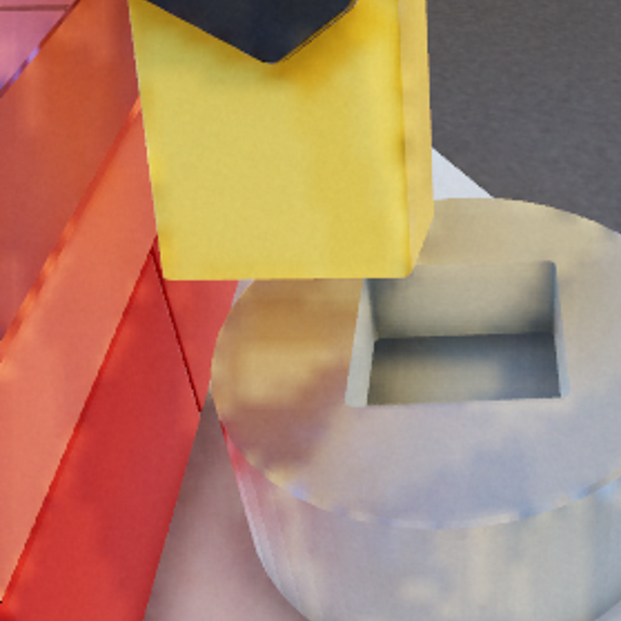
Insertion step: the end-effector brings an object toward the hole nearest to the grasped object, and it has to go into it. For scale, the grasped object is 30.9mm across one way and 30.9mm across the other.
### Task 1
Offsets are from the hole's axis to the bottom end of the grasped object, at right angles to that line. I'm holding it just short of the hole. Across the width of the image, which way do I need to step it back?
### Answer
To the right.

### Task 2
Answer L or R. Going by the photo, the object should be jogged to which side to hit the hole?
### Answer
R

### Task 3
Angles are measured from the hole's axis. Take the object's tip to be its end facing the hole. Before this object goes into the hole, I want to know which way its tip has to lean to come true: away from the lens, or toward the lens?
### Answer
Away from the lens

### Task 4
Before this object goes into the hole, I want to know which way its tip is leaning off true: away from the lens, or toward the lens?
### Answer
Toward the lens

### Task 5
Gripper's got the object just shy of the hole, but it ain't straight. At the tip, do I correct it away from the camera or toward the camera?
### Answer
Away

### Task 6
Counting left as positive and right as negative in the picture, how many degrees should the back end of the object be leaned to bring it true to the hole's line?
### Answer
3°
